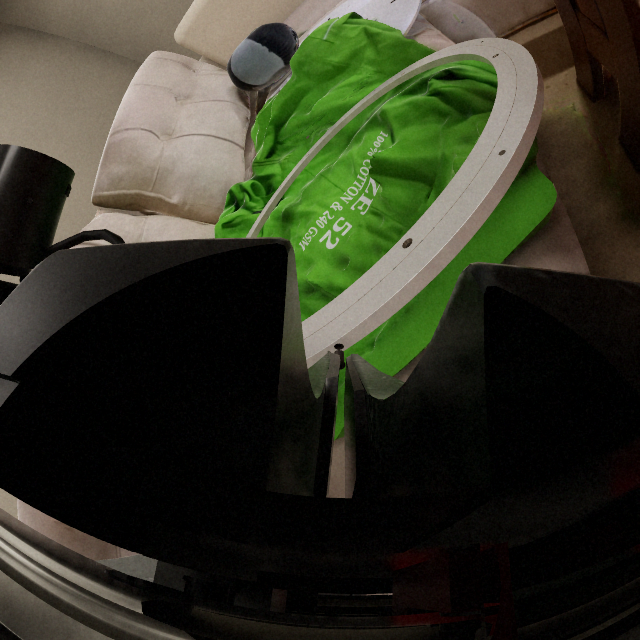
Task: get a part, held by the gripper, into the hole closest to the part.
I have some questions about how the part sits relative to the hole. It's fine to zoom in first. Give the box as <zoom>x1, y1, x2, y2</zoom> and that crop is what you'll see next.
<zoom>290, 290, 390, 390</zoom>
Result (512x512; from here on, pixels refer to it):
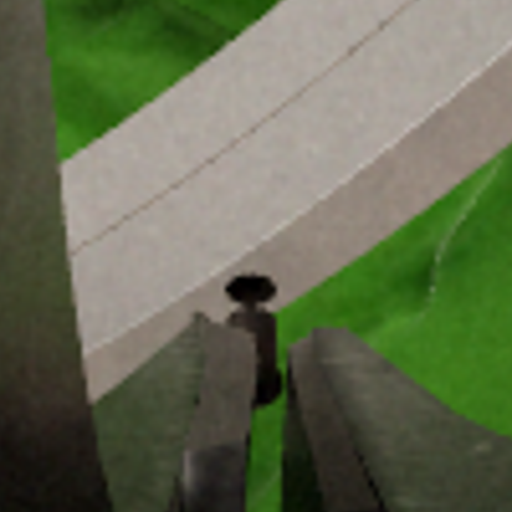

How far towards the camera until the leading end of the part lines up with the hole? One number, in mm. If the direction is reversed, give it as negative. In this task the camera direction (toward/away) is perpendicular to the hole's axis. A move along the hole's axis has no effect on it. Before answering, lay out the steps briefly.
Leading end at (251, 322), hole at (251, 290)
Gap along the axis ≈ 8.4 mm
Pushed straight in, it lands at (249, 244)
Its miss has a component of 45.8 px nearer to the camera
Scale that way ≈ 7.49 px/mm
Offset = 45.8 / 7.49 = 6.1 mm
Answer: -6.1

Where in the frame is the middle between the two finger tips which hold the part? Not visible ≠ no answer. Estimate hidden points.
(263, 312)

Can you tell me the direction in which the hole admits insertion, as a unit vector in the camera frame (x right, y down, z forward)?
[0.02, -0.72, 0.69]

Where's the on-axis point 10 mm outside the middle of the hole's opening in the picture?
(252, 382)

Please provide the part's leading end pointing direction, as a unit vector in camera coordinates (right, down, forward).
[0.02, -0.75, 0.66]
